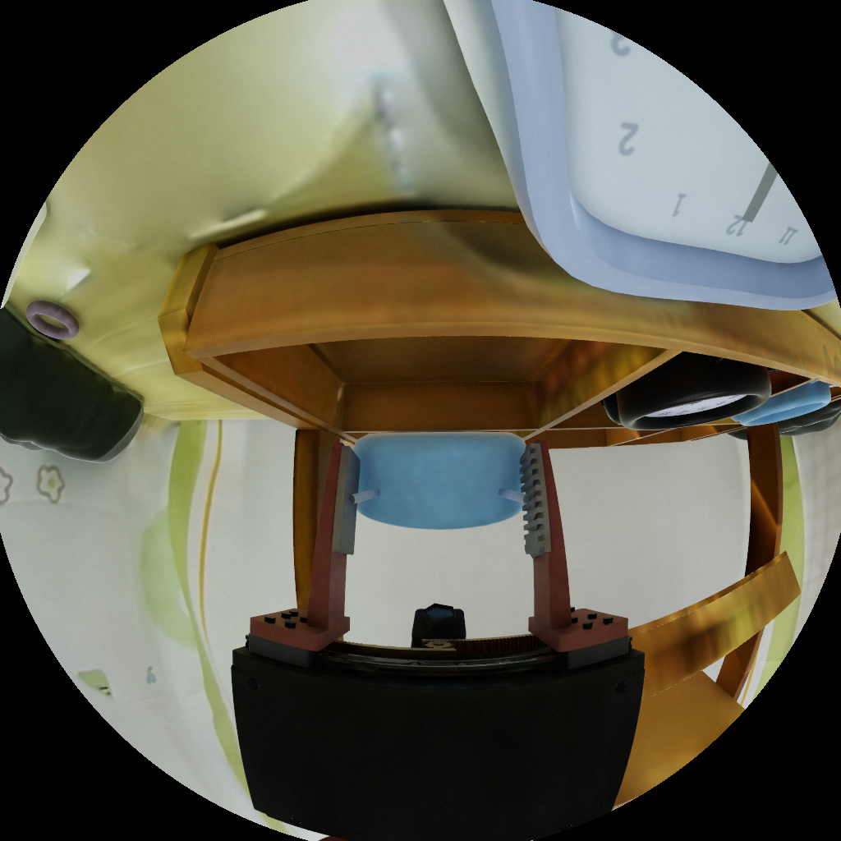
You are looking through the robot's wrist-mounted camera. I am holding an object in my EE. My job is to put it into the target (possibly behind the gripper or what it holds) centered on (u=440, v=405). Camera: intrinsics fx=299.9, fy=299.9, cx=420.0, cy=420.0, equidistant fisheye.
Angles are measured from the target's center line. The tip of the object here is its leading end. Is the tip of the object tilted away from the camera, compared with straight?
No

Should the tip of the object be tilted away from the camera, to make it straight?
Yes

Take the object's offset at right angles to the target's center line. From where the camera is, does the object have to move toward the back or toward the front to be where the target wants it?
front
